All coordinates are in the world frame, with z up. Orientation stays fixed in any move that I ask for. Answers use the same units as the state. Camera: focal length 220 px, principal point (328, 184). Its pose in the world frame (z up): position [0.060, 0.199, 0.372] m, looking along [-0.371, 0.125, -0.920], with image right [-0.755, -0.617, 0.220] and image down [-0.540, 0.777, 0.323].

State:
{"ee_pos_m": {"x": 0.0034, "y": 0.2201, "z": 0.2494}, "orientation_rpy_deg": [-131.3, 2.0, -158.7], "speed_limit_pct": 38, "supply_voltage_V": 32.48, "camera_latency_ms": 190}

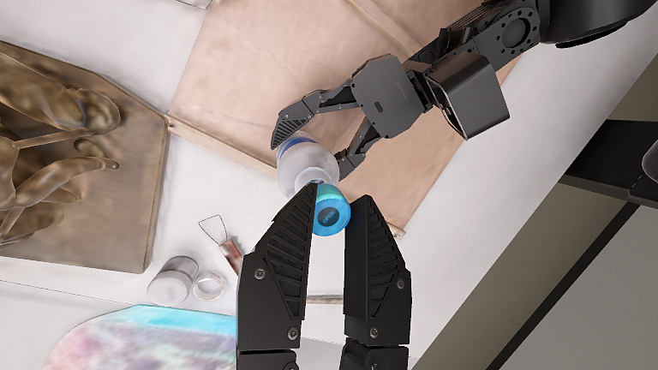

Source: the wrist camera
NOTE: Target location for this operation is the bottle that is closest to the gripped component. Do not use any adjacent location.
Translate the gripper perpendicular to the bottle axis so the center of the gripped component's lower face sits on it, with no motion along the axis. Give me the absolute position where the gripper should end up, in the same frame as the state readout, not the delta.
{"x": 0.0011, "y": 0.2213, "z": 0.2494}

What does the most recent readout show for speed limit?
38%
